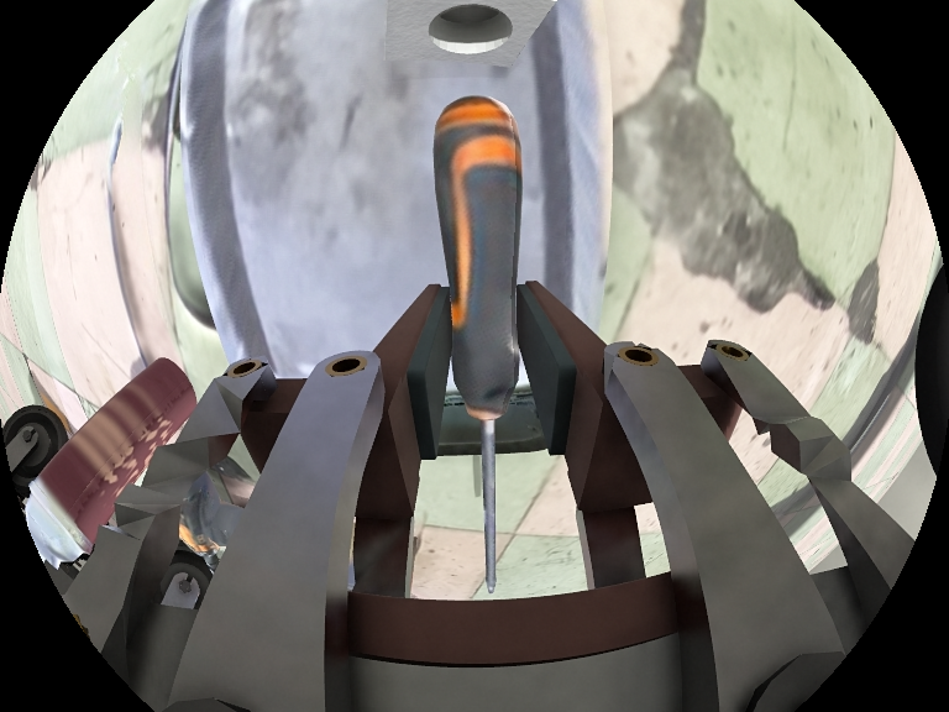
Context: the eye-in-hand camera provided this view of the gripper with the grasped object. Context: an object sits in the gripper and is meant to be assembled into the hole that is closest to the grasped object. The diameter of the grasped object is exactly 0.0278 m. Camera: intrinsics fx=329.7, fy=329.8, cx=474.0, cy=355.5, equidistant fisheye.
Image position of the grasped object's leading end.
(474, 101)
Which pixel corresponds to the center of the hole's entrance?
(470, 30)
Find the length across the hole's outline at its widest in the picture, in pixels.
85
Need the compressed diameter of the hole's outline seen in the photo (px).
49
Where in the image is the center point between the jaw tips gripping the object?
(484, 314)
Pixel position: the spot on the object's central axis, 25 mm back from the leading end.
(478, 169)
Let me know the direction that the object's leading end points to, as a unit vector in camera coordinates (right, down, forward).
[-0.04, -0.95, -0.32]
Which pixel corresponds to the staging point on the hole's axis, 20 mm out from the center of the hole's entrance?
(473, 68)
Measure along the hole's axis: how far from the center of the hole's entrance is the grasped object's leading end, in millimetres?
34.1 mm
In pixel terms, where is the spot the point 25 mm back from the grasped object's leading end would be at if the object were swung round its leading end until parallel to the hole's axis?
(478, 166)
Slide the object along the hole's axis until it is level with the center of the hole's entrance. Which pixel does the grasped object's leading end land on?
(469, 31)
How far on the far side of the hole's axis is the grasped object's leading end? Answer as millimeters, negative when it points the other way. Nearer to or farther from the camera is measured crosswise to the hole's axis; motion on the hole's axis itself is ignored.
0.6
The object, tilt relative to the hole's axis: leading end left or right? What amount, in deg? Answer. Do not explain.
1 deg right
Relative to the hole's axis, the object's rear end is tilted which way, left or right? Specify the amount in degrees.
1 deg left
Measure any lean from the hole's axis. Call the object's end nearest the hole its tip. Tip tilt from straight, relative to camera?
6° toward the camera.
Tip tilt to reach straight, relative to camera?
6° away from the camera.
